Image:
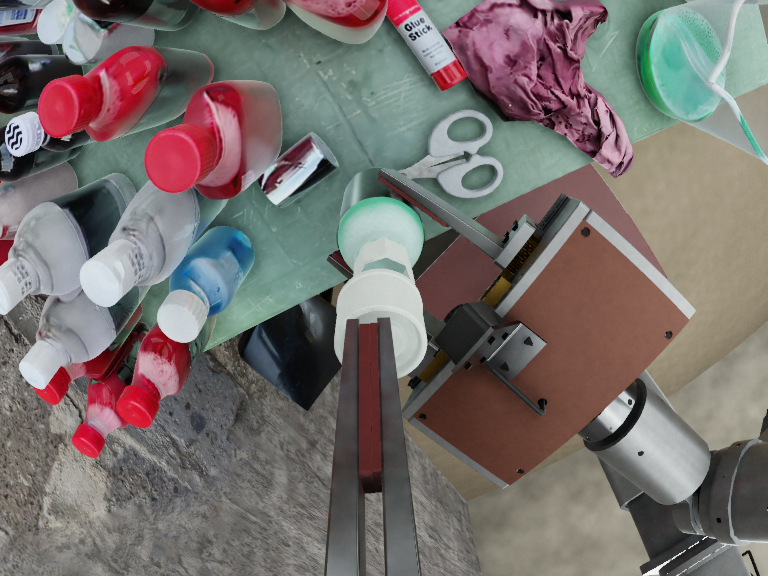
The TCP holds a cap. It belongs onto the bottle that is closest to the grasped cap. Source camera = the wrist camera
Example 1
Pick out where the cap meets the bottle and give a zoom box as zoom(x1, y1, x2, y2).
zoom(310, 240, 450, 380)
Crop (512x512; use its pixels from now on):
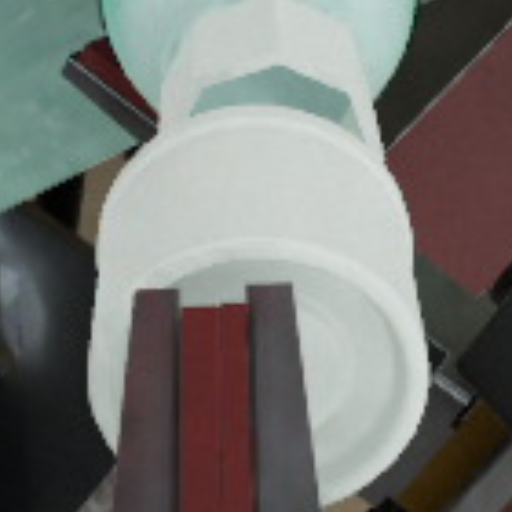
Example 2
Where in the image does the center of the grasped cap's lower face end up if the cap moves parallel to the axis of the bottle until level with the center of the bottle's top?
(248, 140)
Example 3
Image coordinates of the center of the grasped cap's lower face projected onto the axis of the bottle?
(280, 255)
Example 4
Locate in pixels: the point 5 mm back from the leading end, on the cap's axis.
(255, 266)
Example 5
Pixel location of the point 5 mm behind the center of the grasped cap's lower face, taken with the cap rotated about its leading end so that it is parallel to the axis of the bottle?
(255, 269)
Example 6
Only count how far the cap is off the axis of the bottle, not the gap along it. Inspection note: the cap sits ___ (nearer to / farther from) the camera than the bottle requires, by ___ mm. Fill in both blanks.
Nearer to, 2 mm
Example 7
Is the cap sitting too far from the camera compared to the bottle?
No
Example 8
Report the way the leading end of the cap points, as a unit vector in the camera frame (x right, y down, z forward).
[-0.02, -0.45, 0.89]
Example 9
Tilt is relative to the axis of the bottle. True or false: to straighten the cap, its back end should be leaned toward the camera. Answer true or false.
false
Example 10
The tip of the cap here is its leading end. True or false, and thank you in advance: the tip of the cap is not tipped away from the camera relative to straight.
False
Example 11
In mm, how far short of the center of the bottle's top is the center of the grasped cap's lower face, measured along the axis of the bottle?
21 mm
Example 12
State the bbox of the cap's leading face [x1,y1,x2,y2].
[99, 98, 408, 369]
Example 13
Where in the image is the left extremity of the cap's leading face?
(100, 250)
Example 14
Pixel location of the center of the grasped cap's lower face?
(254, 241)
